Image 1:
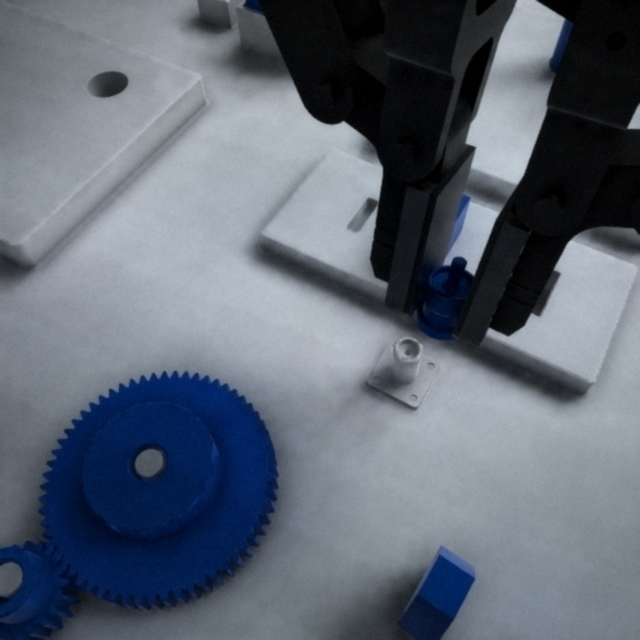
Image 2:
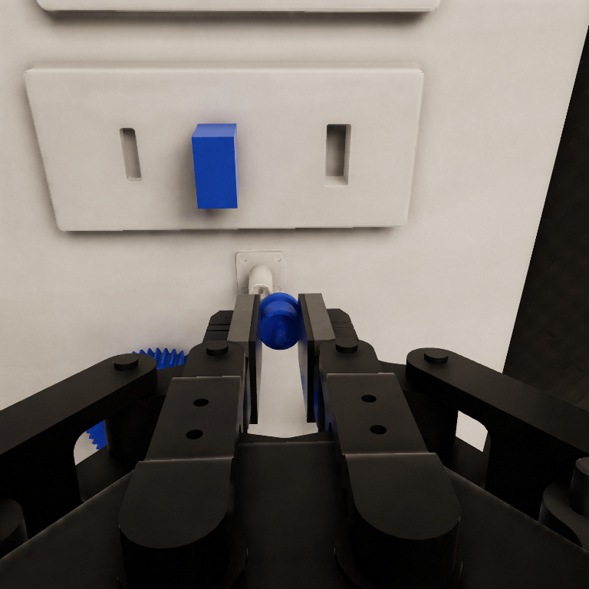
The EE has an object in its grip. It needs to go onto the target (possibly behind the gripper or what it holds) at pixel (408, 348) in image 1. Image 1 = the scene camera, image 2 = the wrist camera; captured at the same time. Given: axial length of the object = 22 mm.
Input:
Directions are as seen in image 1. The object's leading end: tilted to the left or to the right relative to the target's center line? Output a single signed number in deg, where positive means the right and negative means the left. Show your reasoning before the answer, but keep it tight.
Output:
Leading end at (440,321)
20 mm back along its center line: (458,265)
If it were straight, that would be at (453,275)
The difference has a component of 3.0 px to the right
At about 4.36 px/mm, that's 3.0 / 4.36 = 0.7 mm
Its tail end leans asin(0.7 / 20) = 2° that way, so its leading end points to the left
Final answer: -2

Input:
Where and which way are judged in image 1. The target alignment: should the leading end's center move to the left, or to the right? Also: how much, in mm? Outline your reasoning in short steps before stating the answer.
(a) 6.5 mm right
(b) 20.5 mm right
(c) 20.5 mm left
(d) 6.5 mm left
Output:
Leading end at (440,321), target at (408,348)
Gap along the axis ≈ 15.8 mm
Pushed straight on, it lands at (432,351)
Its miss has a component of 23.3 px to the right
Scale that way ≈ 3.57 px/mm
Offset = 23.3 / 3.57 = 6.5 mm
Final answer: d

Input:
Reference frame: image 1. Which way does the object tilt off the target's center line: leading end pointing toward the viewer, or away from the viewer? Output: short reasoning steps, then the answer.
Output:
If it were straight, the object would be seen about 33° from end-on
It's seen about 44° from end-on
Its tail end leans 44 - 33 = 11° away from the viewer, so its leading end points toward the viewer
Final answer: Toward
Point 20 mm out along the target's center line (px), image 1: (416,310)
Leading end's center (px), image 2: (279,312)
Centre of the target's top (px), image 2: (260,294)
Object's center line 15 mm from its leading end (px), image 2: (280,331)
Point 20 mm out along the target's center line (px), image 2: (260,327)
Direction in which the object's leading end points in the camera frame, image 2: [-0.04, -0.33, 0.94]
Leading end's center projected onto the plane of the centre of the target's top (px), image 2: (278,287)

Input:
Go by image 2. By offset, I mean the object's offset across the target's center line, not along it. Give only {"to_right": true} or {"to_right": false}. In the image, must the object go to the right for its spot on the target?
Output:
{"to_right": false}
